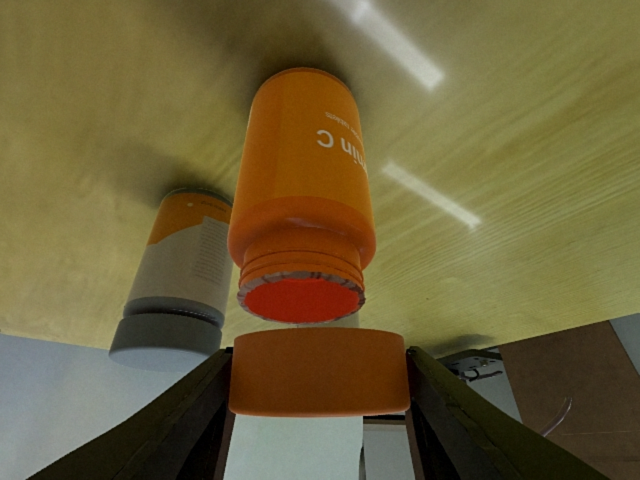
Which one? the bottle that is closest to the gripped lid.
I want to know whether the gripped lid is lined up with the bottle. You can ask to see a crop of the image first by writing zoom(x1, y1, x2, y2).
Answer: zoom(120, 150, 410, 440)
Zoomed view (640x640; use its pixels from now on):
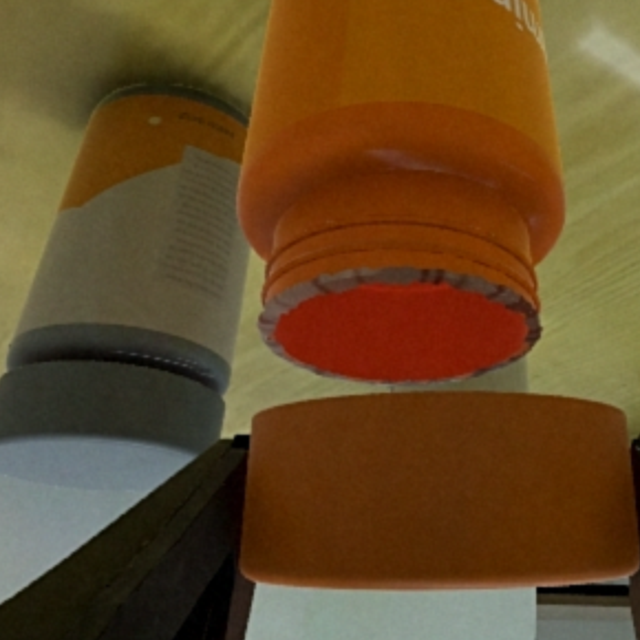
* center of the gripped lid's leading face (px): [439, 420]
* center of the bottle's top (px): [401, 339]
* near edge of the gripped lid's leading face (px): [445, 389]
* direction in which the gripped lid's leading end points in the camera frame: [-0.01, -0.91, 0.42]
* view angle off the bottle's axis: 67.2°
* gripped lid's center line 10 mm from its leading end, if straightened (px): [440, 497]
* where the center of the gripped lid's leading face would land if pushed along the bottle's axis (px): [438, 347]

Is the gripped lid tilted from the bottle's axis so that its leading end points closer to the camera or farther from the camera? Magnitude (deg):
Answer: 9.6° closer

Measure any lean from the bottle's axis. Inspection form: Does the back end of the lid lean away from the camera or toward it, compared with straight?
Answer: The back end leans 9.6° away from the camera.

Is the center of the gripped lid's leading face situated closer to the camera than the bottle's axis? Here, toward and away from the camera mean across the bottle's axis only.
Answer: no
